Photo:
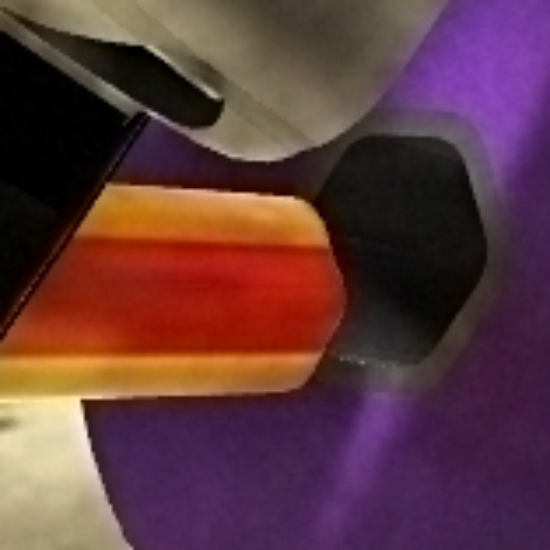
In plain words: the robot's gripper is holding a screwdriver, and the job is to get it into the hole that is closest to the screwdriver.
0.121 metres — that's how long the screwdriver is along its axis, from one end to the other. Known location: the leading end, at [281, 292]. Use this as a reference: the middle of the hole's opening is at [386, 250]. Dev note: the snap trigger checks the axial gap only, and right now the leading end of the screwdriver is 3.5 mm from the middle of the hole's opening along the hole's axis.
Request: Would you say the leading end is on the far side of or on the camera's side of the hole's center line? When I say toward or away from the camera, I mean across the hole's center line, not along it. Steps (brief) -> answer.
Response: Leading end at [281, 292], hole at [386, 250]
Gap along the axis ≈ 3.5 mm
Pushed straight in, it lands at [322, 300]
Its miss has a component of 53.2 px away from the camera
Scale that way ≈ 12.89 px/mm
Offset = 53.2 / 12.89 = 4.1 mm
So: Far side

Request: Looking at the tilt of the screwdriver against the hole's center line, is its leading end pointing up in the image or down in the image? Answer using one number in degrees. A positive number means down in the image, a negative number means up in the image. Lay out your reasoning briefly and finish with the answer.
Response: Leading end at [281, 292]
10 mm back along its center line: [150, 290]
If it were straight, that would be at [156, 268]
The difference has a component of 23.3 px down in the image
At about 18.55 px/mm, that's 23.3 / 18.55 = 1.3 mm
Its back end leans asin(1.3 / 10) = 7° that way, so its leading end points up in the image
So: -7

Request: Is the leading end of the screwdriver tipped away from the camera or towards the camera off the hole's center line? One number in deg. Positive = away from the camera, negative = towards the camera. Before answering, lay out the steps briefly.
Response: If it were straight, the screwdriver would be seen about 43° from end-on
It's seen about 45° from end-on
Its back end leans 45 - 43 = 2° away from the camera, so its leading end points towards the camera
So: -2

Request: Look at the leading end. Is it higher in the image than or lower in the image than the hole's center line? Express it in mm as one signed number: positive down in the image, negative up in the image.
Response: 3.6
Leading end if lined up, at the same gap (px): [347, 240]
